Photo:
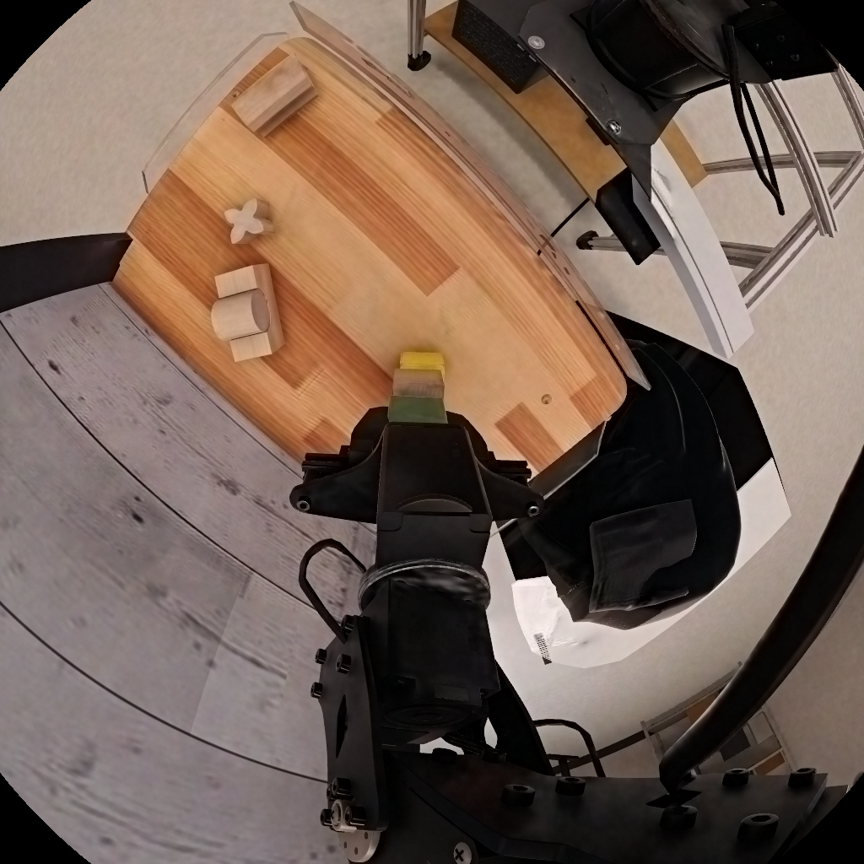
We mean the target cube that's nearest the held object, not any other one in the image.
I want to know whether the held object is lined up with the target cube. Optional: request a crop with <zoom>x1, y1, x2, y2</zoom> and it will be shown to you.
<zoom>370, 370, 470, 470</zoom>
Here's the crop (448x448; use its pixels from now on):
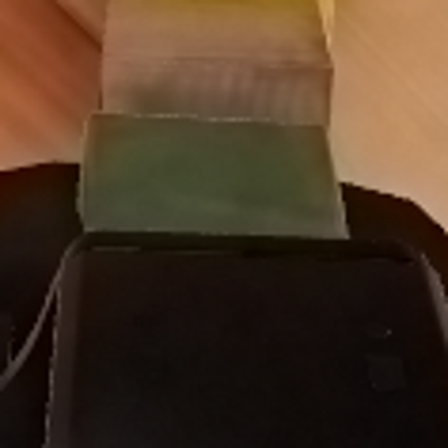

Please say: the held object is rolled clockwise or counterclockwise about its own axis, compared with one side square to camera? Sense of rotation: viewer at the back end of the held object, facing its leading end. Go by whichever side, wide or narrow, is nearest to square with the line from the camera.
Clockwise

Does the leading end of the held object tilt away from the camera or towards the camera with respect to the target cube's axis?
Towards

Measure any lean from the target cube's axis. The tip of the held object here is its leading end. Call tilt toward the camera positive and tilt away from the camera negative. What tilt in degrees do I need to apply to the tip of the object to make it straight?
-5°

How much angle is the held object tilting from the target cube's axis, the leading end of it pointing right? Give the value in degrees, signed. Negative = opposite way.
-1

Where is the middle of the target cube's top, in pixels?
(212, 167)

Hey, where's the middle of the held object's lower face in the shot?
(199, 221)

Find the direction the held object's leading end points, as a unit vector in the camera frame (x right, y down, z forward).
[-0.06, -0.53, 0.85]

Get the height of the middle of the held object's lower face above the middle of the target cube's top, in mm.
16.4

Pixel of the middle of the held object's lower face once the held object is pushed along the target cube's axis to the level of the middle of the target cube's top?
(198, 168)
